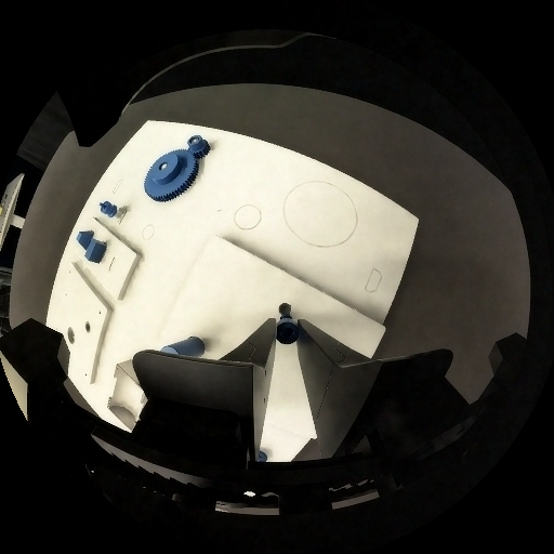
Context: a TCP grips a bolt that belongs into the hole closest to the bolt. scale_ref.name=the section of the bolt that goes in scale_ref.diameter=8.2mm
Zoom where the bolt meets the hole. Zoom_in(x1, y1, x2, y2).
zoom_in(260, 270, 370, 380)
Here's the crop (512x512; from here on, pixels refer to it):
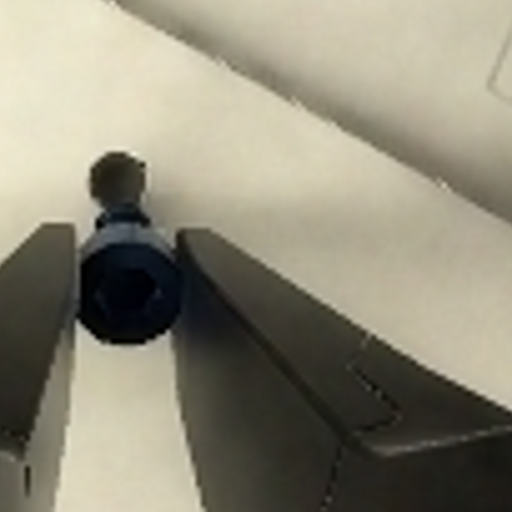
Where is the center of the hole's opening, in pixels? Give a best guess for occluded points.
[118, 181]
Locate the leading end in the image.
[122, 229]
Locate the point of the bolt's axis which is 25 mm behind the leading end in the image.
[126, 286]
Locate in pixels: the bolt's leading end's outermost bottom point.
[122, 257]
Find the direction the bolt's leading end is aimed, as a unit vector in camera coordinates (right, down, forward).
[0.02, -0.05, 1.00]
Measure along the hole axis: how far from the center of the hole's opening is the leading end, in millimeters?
Can't tell exactly from nearly end-on: probably 0 to 15 mm. A side view would help.
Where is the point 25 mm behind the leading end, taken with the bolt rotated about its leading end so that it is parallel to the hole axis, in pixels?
[125, 247]
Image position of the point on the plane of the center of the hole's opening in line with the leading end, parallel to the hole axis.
[122, 226]
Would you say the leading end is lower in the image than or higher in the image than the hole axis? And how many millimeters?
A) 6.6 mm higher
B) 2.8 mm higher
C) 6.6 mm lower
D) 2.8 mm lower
C
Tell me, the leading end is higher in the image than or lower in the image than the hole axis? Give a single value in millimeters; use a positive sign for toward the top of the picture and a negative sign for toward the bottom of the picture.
-6.6
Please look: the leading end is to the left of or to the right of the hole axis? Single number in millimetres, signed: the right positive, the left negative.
+0.5
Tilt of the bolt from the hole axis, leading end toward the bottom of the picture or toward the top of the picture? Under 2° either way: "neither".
Up
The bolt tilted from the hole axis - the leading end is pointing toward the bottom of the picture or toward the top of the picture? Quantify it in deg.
Up, 11°
